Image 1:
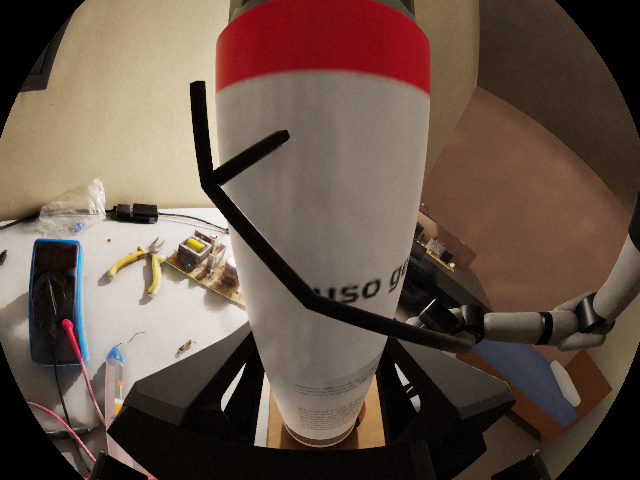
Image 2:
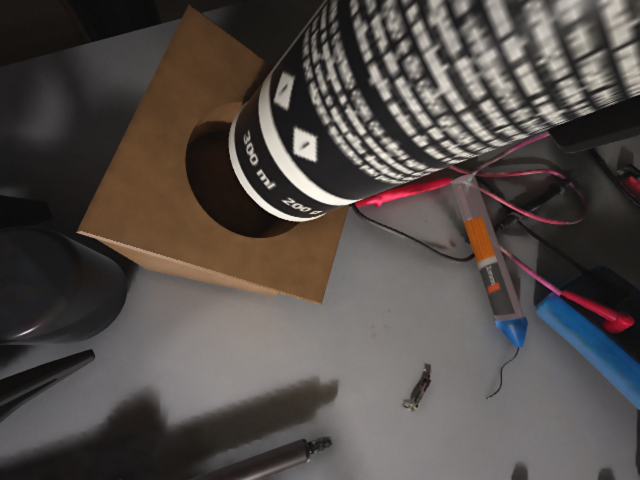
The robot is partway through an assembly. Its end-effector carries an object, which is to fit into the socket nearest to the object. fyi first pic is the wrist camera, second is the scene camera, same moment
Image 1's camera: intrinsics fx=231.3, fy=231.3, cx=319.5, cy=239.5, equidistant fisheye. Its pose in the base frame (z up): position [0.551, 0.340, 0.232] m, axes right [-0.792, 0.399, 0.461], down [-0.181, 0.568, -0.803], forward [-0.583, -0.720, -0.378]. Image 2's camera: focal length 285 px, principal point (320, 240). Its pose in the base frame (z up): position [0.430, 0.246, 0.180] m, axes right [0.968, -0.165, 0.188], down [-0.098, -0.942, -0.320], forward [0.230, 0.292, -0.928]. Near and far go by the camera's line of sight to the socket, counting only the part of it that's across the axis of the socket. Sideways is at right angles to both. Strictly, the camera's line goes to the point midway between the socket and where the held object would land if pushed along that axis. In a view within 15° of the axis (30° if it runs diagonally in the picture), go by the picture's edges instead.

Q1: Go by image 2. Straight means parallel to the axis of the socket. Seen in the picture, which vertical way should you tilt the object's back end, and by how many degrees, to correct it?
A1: Down, 3°

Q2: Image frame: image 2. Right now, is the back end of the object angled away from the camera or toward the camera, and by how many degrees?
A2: Away from the camera, 8 degrees

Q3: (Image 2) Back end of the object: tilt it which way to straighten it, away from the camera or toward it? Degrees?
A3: Toward the camera, 8°

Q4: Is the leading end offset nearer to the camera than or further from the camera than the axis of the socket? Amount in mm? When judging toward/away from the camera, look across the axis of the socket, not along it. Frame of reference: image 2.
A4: Further, 13.1 mm
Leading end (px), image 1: (319, 415)
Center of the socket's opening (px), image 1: (330, 406)
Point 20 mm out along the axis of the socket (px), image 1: (332, 393)
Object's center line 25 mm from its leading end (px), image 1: (319, 403)
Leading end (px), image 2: (290, 159)
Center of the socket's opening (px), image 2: (259, 170)
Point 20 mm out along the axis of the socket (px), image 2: (279, 157)
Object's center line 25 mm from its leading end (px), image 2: (327, 132)
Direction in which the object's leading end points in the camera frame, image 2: [-0.60, 0.16, 0.78]
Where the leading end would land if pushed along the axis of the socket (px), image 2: (286, 162)
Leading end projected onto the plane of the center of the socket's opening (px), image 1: (319, 417)

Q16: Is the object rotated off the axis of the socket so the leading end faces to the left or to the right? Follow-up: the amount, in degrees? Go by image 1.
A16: 0 degrees

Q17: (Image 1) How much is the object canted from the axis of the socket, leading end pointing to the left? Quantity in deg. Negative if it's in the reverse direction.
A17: 0
